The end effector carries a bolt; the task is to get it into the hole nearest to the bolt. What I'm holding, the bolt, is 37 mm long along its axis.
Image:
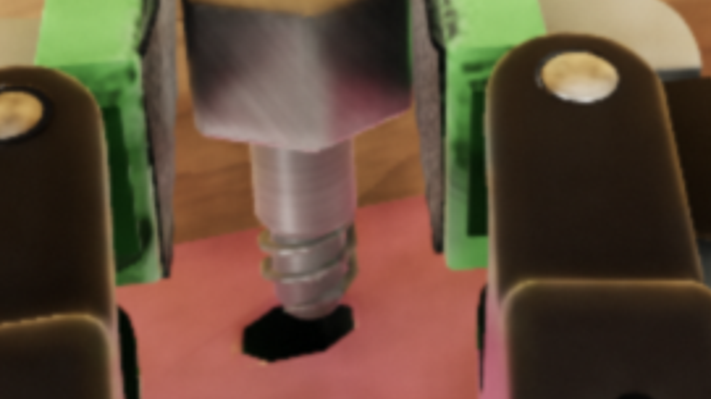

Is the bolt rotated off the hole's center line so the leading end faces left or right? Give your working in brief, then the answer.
Leading end at [311, 305]
30 mm back along its center line: [295, 31]
If it were straight, that would be at [250, 24]
The difference has a component of 41.3 px right
At about 10.76 px/mm, that's 41.3 / 10.76 = 3.8 mm
Its rear end leans asin(3.8 / 30) = 7° that way, so its leading end points left
=> left
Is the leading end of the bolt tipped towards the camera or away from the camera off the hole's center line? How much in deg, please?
7 deg away
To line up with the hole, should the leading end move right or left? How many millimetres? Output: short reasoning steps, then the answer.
Leading end at [311, 305], hole at [296, 323]
Gap along the axis ≈ 1.9 mm
Pushed straight in, it lands at [315, 321]
Its miss has a component of 18.9 px right
Scale that way ≈ 10.05 px/mm
Offset = 18.9 / 10.05 = 1.9 mm
=> 1.9 mm left
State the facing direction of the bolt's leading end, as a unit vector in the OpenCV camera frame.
[0.03, 0.93, 0.36]
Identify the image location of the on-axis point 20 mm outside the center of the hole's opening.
[256, 141]
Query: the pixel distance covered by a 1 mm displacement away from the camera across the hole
4.9
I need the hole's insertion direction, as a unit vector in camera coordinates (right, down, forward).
[0.18, 0.95, 0.26]
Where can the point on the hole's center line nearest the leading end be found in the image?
[292, 306]
